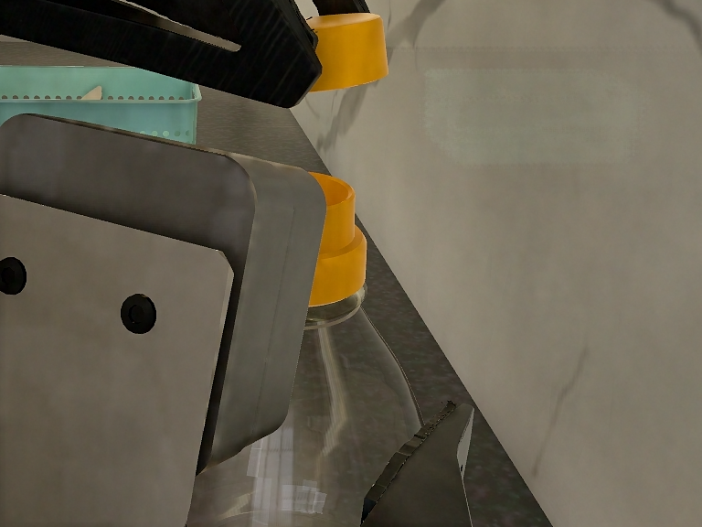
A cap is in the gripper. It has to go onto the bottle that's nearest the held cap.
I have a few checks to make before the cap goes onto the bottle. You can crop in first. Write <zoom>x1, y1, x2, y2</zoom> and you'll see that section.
<zoom>200, 0, 490, 290</zoom>
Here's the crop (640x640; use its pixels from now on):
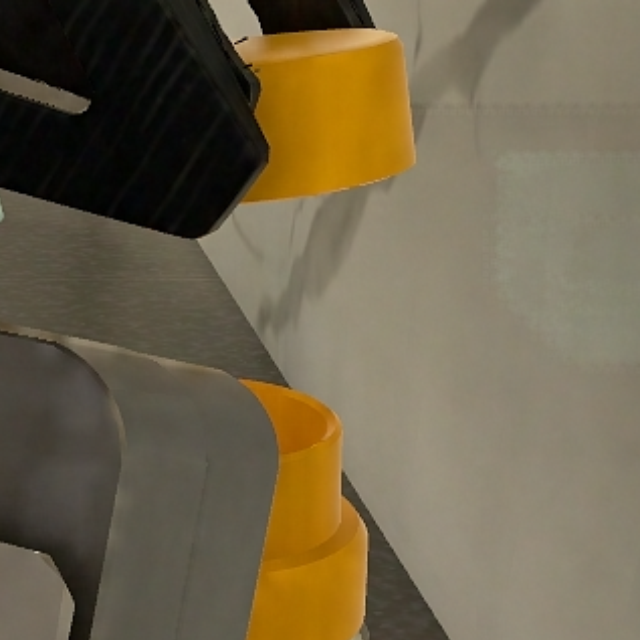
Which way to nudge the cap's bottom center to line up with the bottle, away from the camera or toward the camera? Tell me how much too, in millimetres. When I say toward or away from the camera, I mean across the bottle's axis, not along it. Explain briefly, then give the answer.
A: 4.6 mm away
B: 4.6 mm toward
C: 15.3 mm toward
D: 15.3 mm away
Bottom at (271, 178), bottle at (214, 416)
Gap along the axis ≈ 19.9 mm
Pushed straight on, it lands at (262, 368)
Its miss has a component of 50.0 px away from the camera
Scale that way ≈ 3.27 px/mm
Offset = 50.0 / 3.27 = 15.3 mm
Final answer: C
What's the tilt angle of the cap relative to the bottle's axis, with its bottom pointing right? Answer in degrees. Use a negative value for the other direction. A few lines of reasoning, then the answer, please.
Bottom at (271, 178)
10 mm back along its center line: (259, 76)
If it were straight, that would be at (276, 77)
The difference has a component of 17.2 px left
At about 10.21 px/mm, that's 17.2 / 10.21 = 1.7 mm
Its top leans asin(1.7 / 10) = 10° that way, so its bottom points right
Final answer: 10
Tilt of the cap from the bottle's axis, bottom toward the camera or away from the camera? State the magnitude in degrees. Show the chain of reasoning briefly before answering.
If it were straight, the cap would be seen about 77° from end-on
It's seen about 81° from end-on
Its top leans 81 - 77 = 4° away from the camera, so its bottom points toward the camera
Final answer: toward, 4 deg
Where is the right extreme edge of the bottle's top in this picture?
(343, 422)
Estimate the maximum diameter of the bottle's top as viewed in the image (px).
257 px
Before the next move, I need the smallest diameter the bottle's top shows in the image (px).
88 px
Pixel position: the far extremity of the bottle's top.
(218, 374)
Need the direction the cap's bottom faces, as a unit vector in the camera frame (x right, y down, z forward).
[0.11, 0.93, 0.35]
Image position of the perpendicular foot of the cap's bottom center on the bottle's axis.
(222, 213)
